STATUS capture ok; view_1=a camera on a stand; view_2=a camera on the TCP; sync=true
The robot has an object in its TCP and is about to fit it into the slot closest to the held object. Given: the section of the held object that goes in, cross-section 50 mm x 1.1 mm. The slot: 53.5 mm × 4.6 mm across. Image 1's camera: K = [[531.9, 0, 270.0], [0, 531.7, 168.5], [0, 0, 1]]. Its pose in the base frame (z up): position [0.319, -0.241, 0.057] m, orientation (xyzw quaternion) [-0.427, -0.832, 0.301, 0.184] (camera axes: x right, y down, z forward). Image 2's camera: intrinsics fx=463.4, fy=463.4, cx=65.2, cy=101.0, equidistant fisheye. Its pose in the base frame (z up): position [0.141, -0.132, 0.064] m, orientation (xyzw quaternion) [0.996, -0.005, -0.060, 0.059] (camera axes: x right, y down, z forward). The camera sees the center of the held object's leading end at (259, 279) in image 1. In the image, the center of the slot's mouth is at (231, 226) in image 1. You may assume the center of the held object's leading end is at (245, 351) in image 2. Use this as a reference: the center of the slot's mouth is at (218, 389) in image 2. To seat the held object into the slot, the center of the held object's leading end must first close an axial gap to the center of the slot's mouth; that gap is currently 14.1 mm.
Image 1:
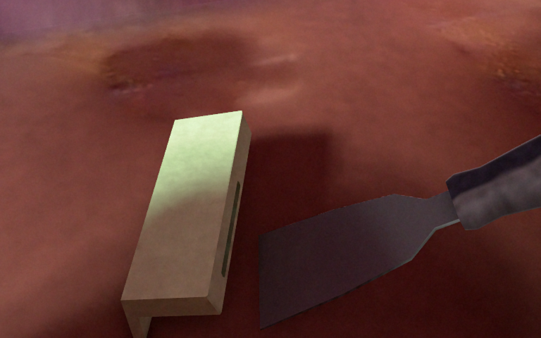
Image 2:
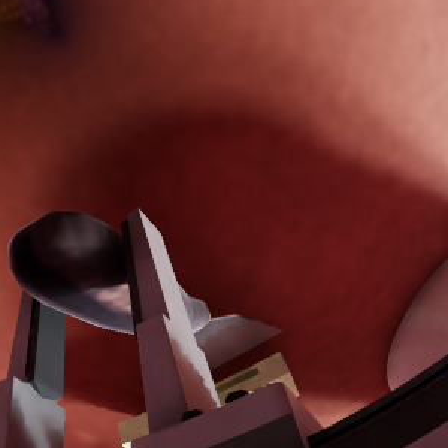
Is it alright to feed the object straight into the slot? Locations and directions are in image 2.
No. Tilt the object's back end 8° right and 17° up in the image, pivoting on its leading end. Move the object 23.3 mm left and 10.9 mm down in the image. Then slide it straight in.
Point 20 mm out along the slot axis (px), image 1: (271, 223)
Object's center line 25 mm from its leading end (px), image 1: (307, 261)
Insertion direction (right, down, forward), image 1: [-0.96, 0.10, 0.28]
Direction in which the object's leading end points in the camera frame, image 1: [-0.85, 0.39, 0.36]
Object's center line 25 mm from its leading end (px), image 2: (232, 345)
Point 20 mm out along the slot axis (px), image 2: (209, 377)
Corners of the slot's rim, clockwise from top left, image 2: (177, 404), (258, 367), (260, 372), (179, 410)
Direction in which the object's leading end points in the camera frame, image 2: [0.59, 0.57, 0.58]
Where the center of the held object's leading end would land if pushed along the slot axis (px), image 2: (250, 361)
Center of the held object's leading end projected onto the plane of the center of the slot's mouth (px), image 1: (230, 280)
